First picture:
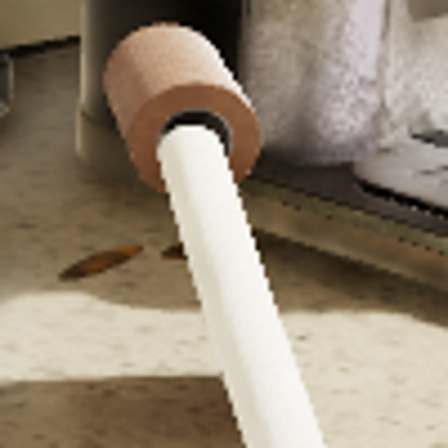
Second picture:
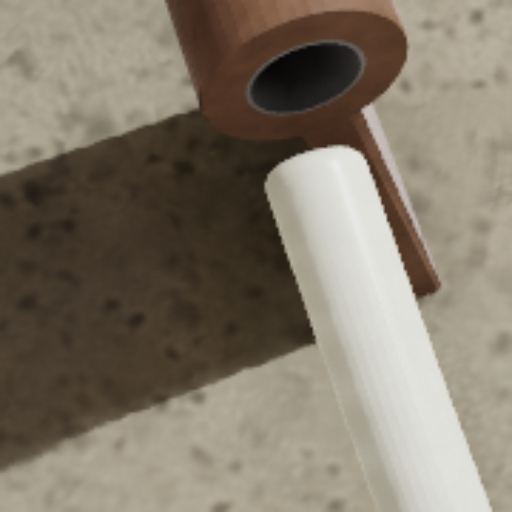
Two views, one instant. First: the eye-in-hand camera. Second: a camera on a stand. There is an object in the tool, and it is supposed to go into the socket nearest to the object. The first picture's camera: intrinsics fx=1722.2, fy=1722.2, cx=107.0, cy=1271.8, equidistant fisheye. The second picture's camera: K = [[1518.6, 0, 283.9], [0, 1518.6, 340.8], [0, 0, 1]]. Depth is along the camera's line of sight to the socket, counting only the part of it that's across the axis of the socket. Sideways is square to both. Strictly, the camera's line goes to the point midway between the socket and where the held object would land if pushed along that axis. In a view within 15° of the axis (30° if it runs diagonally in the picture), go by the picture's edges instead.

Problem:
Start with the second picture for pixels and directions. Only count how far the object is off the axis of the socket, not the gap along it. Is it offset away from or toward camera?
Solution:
Toward

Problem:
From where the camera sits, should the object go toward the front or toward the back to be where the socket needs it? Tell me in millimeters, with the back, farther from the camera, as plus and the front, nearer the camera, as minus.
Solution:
+2.8 mm

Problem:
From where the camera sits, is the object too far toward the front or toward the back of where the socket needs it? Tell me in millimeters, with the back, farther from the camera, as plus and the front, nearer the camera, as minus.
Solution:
-2.8 mm

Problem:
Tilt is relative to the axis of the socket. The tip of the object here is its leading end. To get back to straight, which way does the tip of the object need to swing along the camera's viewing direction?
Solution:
Away from the camera

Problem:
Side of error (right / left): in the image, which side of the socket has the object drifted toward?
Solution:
Left

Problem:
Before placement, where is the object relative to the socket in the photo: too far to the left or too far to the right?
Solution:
It's too far to the left.

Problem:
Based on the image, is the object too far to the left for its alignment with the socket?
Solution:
Yes
